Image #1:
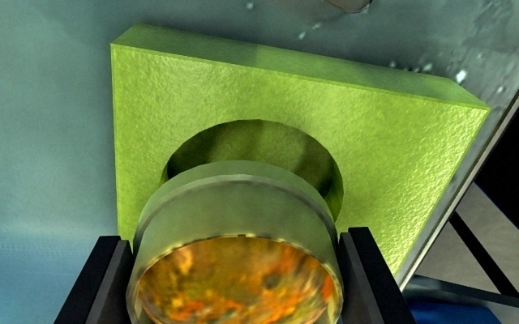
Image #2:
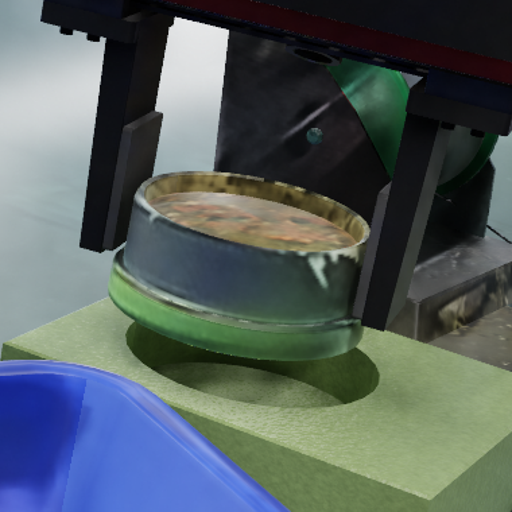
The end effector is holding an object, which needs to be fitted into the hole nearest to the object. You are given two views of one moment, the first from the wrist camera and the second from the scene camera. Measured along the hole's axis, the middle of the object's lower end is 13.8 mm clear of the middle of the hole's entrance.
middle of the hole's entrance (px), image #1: x=251, y=202
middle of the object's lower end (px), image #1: x=237, y=239
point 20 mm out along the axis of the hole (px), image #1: x=252, y=237
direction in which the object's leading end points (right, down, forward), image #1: [-0.05, -0.53, 0.84]
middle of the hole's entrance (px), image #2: x=252, y=354
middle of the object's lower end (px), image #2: x=234, y=312
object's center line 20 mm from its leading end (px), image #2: x=247, y=246
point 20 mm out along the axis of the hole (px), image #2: x=264, y=290
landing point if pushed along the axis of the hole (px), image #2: x=226, y=356
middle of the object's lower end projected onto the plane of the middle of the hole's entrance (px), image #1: x=238, y=216

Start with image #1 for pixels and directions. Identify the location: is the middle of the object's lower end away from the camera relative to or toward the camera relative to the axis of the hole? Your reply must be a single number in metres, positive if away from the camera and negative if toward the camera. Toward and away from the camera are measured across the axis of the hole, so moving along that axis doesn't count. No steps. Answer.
0.0071

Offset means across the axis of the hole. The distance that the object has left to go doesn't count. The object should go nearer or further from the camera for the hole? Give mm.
Nearer, 7.1 mm.

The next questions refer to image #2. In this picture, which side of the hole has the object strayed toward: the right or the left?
It has strayed toward the left.
